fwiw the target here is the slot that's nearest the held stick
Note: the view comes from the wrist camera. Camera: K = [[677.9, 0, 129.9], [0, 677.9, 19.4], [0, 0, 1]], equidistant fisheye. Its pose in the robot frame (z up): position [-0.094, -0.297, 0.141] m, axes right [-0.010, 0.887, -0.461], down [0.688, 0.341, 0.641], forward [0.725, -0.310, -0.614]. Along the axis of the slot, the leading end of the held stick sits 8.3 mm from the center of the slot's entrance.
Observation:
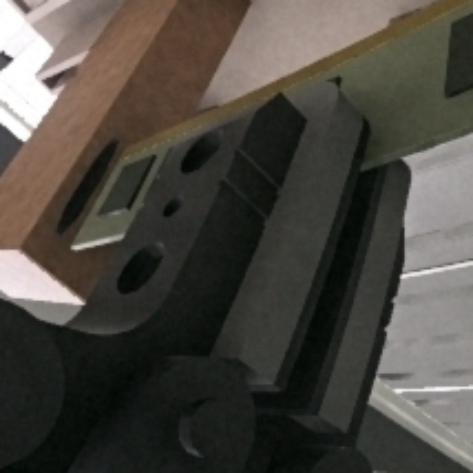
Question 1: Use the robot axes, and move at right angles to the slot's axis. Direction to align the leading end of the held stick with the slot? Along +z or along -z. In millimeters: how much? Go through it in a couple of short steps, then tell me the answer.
Move toward the bottom of the picture ≈ -3.0 mm, along [0.48, 0.55, 0.68]
Move to the far side ≈ 3.1 mm, along [0.45, 0.51, -0.73]
z: -3.0 × 0.68 + 3.1 × -0.73 = -4.3 mm
So: 4.3 mm -z
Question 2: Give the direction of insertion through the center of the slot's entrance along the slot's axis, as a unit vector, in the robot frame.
[0.75, -0.66, 0.00]
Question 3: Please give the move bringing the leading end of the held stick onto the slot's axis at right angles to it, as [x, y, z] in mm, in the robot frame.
[-0.1, -0.1, -4.3]
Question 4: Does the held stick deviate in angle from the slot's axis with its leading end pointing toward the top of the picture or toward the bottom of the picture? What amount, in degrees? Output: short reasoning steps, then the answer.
Leading end at [101, 197]
50 mm back along its center line: [291, 127]
If it were straight, that would be at [300, 163]
The difference has a component of 37.4 px toward the top of the picture
At about 6.97 px/mm, that's 37.4 / 6.97 = 5.4 mm
Its back end leans asin(5.4 / 50) = 6° that way, so its leading end points toward the bottom of the picture
So: 6 deg down
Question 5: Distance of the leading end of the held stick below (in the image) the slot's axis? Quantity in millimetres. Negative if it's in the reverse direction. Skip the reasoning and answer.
3.0
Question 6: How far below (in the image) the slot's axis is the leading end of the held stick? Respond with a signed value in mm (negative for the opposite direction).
3.0
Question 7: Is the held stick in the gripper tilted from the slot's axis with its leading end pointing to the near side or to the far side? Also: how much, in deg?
0 deg
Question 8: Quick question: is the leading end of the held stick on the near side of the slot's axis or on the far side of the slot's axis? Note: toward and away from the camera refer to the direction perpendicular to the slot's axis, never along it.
Near side
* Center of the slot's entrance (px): [88, 184]
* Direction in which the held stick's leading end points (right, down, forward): [-0.57, 0.39, 0.72]
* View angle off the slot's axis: 34 deg
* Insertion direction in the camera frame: [-0.60, 0.29, 0.75]
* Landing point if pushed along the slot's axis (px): [78, 200]
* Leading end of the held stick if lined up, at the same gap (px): [111, 180]
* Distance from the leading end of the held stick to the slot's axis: 4.3 mm
